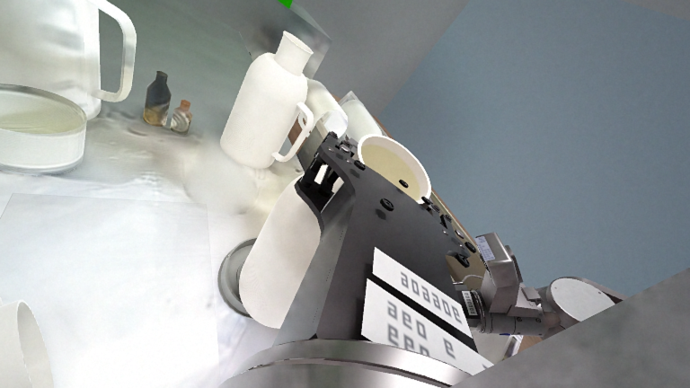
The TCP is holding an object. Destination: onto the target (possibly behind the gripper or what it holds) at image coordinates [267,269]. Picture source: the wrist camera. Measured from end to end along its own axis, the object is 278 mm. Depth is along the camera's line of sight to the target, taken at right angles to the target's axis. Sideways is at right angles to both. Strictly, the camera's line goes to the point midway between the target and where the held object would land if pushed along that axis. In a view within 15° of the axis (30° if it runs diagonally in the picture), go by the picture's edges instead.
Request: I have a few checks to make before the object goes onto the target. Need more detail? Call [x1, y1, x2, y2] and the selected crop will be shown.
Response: [170, 98, 460, 388]
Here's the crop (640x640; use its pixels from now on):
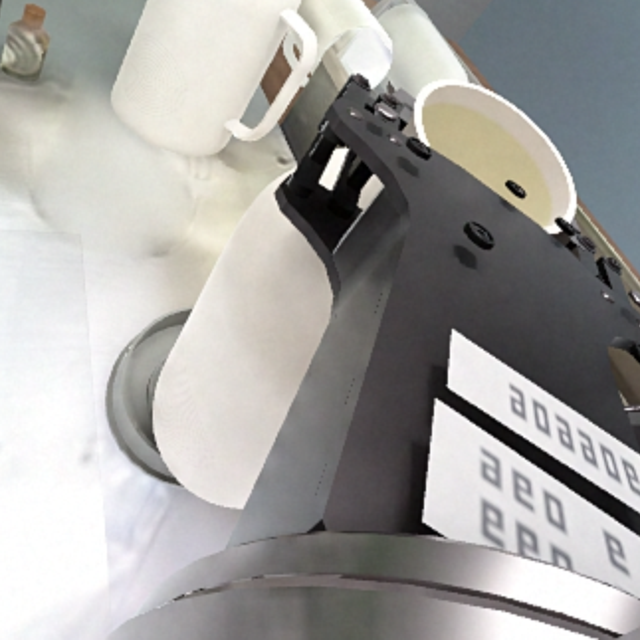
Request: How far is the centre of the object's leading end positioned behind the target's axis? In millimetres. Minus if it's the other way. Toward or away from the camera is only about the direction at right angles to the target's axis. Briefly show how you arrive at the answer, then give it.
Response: Lower end at [254, 401], target at [214, 379]
Gap along the axis ≈ 16.2 mm
Pushed straight on, it lands at [244, 410]
Its miss has a component of 3.3 px toward the viewer
Scale that way ≈ 1.29 px/mm
Offset = 3.3 / 1.29 = 2.6 mm
Answer: -2.6
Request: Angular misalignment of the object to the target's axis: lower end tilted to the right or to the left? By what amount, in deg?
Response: right, 1°
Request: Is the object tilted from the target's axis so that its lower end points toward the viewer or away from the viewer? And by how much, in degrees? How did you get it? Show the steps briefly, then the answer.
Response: Lower end at [254, 401]
50 mm back along its center line: [275, 378]
If it were straight, that would be at [286, 367]
The difference has a component of 14.5 px toward the viewer
At about 1.31 px/mm, that's 14.5 / 1.31 = 11.1 mm
Its tail end leans asin(11.1 / 50) = 13° that way, so its lower end points away from the viewer
Answer: away, 13°
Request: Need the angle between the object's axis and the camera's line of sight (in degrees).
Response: 21°
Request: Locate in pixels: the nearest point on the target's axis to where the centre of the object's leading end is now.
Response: [223, 368]
